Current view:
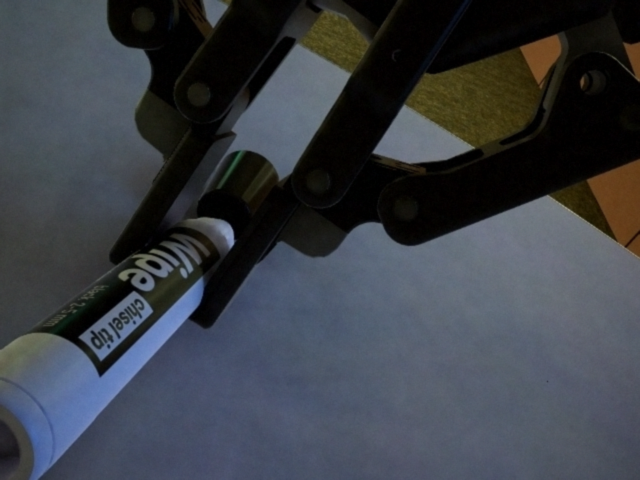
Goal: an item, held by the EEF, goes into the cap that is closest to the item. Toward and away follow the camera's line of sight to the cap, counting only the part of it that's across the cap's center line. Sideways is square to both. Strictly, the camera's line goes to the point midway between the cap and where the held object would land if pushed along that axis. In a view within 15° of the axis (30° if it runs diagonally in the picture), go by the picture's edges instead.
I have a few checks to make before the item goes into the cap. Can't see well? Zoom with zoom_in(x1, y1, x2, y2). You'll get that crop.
zoom_in(120, 170, 330, 380)
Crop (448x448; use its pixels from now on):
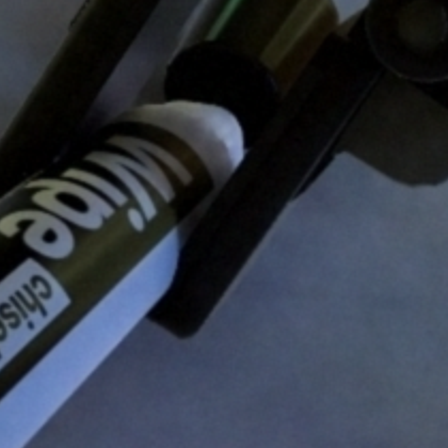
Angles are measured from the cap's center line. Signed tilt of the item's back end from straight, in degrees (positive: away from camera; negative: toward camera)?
-14.2°
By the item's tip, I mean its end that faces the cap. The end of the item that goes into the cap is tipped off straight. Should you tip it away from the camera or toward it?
toward
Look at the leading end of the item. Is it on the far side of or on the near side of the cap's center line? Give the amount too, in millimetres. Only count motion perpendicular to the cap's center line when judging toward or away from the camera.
0 mm
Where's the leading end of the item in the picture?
(212, 135)
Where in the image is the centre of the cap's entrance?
(221, 98)
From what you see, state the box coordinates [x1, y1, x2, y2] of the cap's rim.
[168, 49, 274, 145]
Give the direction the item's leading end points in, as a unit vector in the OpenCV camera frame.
[0.19, -0.29, 0.94]
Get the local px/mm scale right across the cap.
7.7
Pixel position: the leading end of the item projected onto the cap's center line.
(200, 127)
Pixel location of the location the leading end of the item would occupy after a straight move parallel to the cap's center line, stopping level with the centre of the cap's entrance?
(232, 105)
